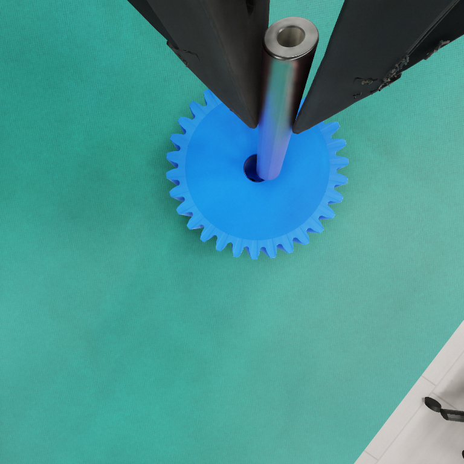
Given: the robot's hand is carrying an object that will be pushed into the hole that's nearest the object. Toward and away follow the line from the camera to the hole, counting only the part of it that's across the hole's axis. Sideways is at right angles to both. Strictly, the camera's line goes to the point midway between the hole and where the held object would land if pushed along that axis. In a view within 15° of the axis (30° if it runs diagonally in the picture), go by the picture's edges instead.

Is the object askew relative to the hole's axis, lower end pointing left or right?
right
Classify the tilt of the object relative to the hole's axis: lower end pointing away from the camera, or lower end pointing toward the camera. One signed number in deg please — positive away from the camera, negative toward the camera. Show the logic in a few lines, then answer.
Lower end at x=268, y=169
50 mm back along its center line: x=287, y=54
If it were straight, that would be at x=314, y=101
The difference has a component of 34.0 px away from the camera
At about 4.46 px/mm, that's 34.0 / 4.46 = 7.6 mm
Its top leans asin(7.6 / 50) = 9° that way, so its lower end points toward the camera
Final answer: -9
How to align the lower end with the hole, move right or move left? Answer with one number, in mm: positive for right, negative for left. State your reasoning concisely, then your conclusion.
Lower end at x=268, y=169, hole at x=257, y=168
Gap along the axis ≈ 3.0 mm
Pushed straight in, it lands at x=267, y=171
Its miss has a component of 10.1 px right
Scale that way ≈ 1.89 px/mm
Offset = 10.1 / 1.89 = 5.3 mm
Final answer: -5.3
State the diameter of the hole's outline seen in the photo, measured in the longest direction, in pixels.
27 px
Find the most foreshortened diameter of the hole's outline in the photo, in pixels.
26 px
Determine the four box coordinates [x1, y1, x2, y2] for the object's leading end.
[256, 159, 280, 180]
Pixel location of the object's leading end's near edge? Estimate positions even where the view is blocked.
x=262, y=179
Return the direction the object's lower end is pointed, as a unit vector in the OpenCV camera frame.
[0.11, 0.20, 0.97]
